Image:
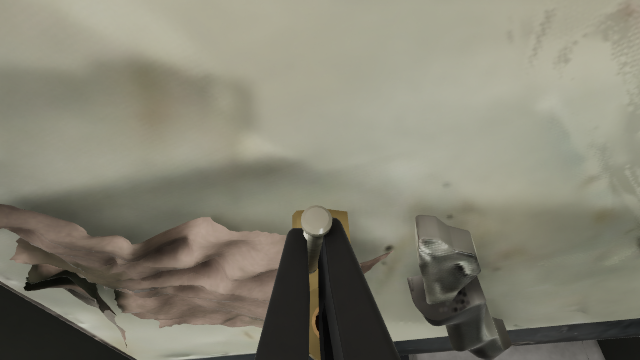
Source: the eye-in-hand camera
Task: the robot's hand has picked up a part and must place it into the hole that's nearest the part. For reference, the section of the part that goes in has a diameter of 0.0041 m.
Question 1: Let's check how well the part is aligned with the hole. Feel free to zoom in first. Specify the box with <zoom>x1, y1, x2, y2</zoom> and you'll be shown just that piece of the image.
<zoom>210, 160, 410, 360</zoom>
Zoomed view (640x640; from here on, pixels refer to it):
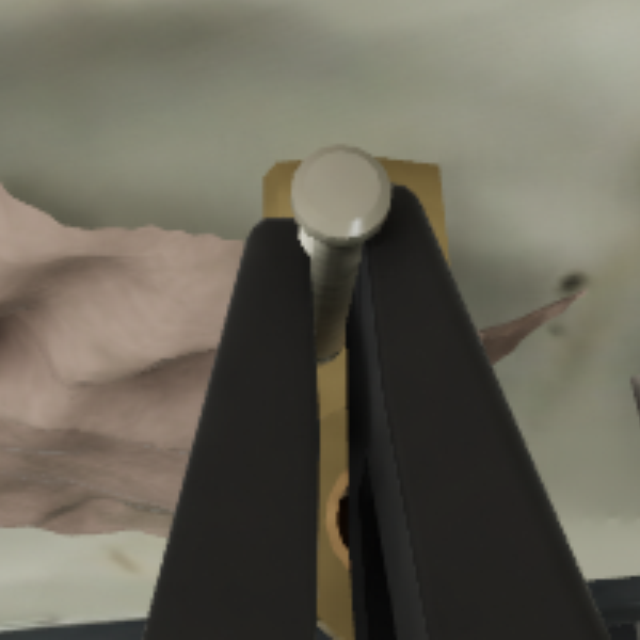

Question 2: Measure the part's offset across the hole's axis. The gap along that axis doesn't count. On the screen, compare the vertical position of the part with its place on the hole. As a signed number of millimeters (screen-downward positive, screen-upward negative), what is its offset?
-10.5 mm

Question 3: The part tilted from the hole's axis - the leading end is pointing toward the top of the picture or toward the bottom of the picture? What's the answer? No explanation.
Down

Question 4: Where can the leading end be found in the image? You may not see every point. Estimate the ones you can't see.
(316, 342)

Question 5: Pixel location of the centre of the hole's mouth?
(388, 517)

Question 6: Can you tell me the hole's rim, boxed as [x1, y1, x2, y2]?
[336, 463, 439, 573]

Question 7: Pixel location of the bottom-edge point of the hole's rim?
(388, 573)

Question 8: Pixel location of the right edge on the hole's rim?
(439, 517)

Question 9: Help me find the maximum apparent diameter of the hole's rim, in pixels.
109 px

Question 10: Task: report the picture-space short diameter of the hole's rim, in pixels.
102 px

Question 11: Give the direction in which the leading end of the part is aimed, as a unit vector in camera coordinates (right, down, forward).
[-0.07, 0.47, 0.88]

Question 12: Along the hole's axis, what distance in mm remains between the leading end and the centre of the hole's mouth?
Hard to tell from nearly end-on: probably 18 to 31 mm. A look from the side would settle it.

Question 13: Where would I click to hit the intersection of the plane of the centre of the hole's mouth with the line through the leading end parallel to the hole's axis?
(309, 394)

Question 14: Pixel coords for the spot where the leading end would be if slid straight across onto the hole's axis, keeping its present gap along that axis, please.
(414, 492)
